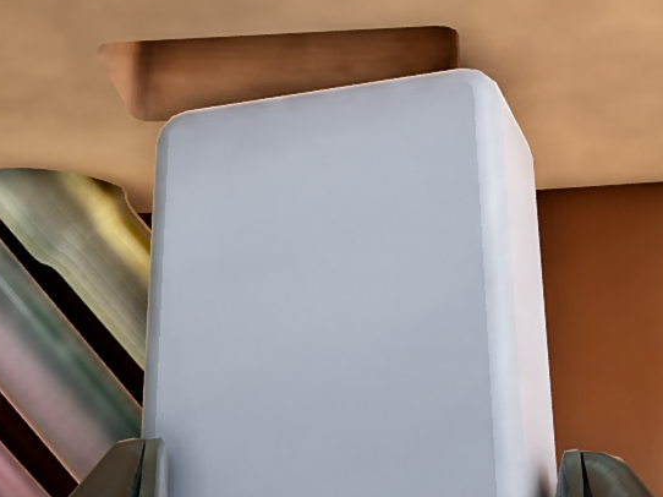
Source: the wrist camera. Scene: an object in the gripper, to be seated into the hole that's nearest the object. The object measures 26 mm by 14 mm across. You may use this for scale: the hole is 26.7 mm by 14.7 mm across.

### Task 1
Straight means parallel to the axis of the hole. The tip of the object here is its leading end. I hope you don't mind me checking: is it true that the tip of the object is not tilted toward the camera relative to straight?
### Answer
Yes
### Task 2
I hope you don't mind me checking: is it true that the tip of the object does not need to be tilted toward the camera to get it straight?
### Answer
No
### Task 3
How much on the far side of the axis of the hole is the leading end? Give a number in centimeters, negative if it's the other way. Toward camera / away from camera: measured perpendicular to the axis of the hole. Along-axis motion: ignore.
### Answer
0.0
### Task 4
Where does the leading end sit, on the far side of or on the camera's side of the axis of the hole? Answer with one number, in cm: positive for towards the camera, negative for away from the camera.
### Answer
0.0
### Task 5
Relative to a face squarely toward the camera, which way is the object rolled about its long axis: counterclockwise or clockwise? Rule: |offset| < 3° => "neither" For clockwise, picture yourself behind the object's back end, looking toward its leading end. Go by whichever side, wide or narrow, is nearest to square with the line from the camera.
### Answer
counterclockwise
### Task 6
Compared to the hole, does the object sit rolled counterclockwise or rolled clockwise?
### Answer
counterclockwise
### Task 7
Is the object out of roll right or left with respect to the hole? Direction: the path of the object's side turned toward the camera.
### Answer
left
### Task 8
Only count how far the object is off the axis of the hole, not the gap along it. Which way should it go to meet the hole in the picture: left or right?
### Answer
Left
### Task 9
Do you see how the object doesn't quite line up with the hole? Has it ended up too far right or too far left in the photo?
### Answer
It's ended up too far right.
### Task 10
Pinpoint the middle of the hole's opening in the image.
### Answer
[285, 76]
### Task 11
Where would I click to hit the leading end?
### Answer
[346, 122]
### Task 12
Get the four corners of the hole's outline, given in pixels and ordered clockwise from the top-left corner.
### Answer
[91, 43], [458, 24], [462, 107], [135, 122]
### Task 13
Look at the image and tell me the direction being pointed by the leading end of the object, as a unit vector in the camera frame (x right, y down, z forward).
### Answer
[-0.01, -0.89, 0.46]
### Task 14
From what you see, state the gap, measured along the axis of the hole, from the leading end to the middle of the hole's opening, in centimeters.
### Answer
0.4
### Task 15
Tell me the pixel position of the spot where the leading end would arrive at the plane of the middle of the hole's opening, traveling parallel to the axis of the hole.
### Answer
[345, 77]
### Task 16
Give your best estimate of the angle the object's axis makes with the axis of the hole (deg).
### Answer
2
